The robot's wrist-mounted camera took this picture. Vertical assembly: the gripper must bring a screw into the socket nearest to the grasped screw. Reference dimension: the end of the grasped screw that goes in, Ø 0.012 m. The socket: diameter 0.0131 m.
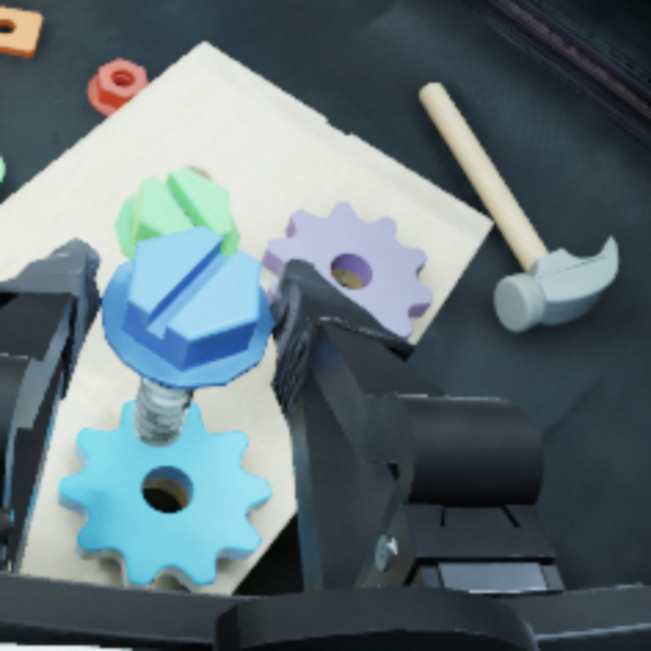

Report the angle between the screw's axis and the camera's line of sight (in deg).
29
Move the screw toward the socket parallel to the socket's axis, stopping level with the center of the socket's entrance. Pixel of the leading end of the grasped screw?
[140, 473]
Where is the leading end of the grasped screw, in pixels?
[157, 428]
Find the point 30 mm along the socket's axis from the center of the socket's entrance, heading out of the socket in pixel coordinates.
[188, 444]
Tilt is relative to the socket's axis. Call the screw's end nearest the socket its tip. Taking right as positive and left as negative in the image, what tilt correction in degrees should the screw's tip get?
-2°
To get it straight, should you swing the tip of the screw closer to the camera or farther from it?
farther
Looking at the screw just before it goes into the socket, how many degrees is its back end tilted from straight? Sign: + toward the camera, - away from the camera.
-3°
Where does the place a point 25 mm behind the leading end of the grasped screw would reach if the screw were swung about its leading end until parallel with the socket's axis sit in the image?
[175, 381]
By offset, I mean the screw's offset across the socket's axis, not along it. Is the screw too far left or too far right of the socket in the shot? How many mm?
Left, 8 mm
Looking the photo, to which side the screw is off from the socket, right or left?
Left
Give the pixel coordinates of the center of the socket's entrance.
[167, 489]
